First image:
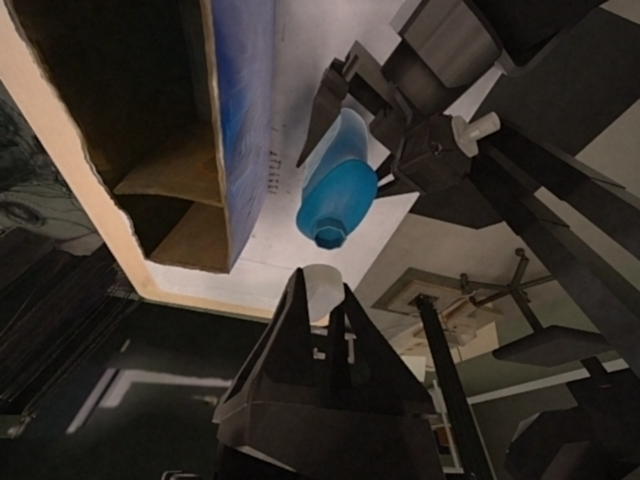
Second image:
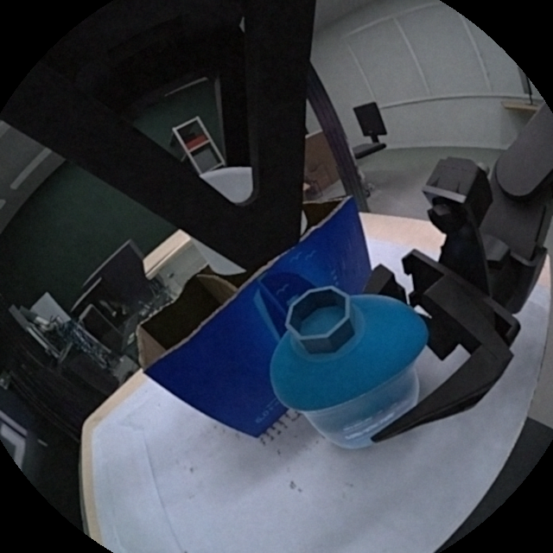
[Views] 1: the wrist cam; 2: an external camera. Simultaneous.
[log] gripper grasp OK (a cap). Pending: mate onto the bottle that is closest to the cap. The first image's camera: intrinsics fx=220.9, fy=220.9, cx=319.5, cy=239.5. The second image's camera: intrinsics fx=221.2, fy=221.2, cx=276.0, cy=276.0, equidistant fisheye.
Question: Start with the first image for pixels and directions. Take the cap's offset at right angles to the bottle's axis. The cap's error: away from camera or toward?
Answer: Away from the camera.

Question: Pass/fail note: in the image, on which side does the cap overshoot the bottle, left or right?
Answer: Left

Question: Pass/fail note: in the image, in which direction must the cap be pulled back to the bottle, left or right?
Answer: Right

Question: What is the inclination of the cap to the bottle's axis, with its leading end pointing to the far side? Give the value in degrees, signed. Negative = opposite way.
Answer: 0.9
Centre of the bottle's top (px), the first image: (329,239)
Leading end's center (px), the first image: (318,278)
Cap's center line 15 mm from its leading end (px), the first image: (318,298)
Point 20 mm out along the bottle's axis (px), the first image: (328,258)
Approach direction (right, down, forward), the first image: [0.05, -0.70, 0.71]
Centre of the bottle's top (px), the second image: (317,311)
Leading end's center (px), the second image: (256,238)
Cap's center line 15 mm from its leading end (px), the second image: (233,195)
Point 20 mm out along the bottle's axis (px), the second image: (297,271)
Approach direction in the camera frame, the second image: [0.43, 0.73, 0.53]
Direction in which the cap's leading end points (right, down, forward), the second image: [0.38, 0.73, 0.56]
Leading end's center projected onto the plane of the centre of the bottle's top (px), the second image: (300,313)
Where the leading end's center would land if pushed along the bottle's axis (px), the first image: (321,241)
